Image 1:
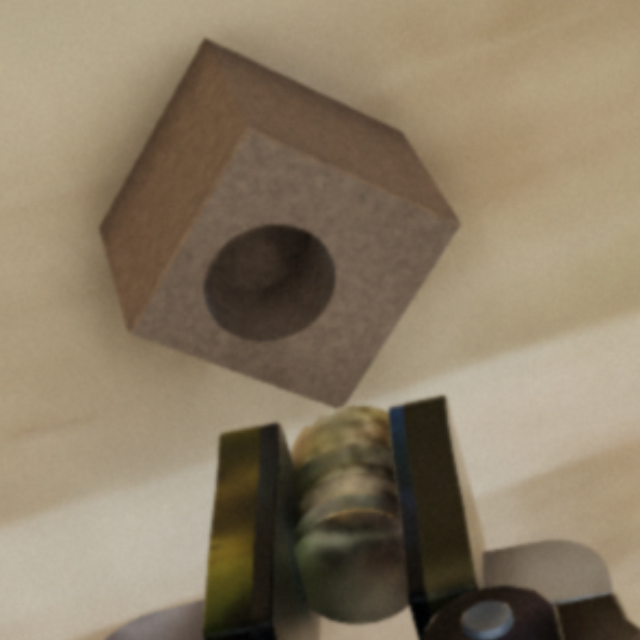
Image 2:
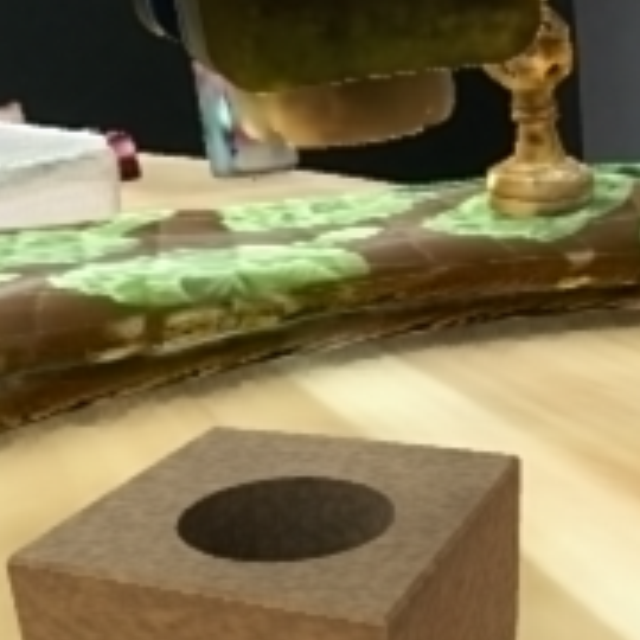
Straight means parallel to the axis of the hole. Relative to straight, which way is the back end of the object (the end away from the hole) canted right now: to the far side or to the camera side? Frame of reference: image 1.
Camera side
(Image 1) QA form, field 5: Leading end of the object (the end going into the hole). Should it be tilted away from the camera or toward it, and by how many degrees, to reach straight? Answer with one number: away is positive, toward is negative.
-8°
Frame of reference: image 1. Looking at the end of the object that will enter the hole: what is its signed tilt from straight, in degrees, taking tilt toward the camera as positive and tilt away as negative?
-8°
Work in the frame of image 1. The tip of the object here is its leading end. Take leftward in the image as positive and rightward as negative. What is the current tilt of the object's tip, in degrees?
-11°
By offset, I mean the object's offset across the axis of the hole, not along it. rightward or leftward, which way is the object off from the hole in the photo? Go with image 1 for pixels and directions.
rightward
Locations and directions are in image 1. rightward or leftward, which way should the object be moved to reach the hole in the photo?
leftward
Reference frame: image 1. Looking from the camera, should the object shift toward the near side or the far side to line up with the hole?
Near side
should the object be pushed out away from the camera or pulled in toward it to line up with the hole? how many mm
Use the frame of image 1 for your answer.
pulled in toward the camera, 8.3 mm
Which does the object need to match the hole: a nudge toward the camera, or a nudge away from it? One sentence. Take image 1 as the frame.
It needs a nudge toward the camera.
